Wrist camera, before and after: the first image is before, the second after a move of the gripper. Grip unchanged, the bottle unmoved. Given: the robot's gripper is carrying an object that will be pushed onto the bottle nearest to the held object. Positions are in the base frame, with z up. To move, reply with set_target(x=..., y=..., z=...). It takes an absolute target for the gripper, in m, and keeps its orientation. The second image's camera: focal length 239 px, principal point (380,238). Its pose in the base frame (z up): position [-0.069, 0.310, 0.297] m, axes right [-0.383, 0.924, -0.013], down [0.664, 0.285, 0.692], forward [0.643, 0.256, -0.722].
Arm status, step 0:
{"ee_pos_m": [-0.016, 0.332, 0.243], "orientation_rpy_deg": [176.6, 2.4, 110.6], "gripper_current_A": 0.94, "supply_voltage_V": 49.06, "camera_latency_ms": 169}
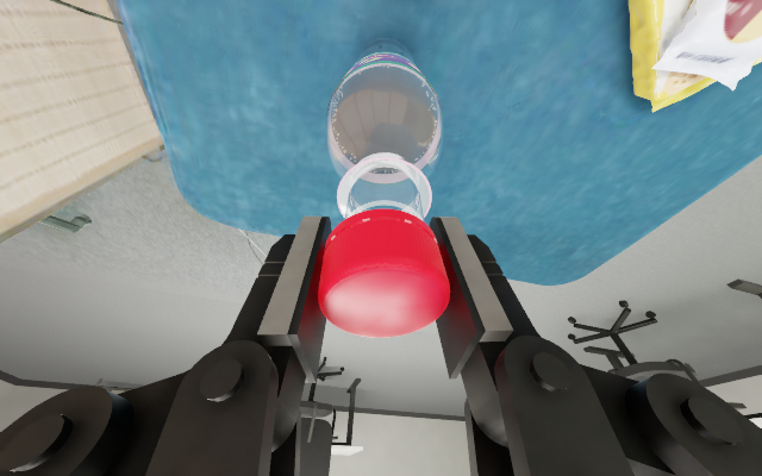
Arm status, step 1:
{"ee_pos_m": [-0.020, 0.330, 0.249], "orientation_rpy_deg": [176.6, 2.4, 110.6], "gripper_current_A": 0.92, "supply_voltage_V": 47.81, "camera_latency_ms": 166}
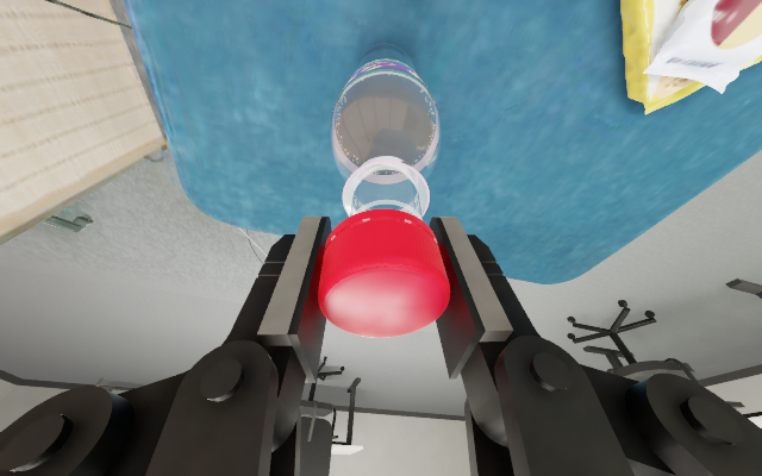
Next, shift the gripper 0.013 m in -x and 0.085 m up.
set_target(x=-0.033, y=0.330, z=0.334)

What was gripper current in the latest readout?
0.92 A

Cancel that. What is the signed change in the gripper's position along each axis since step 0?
[-0.004, -0.002, 0.006]
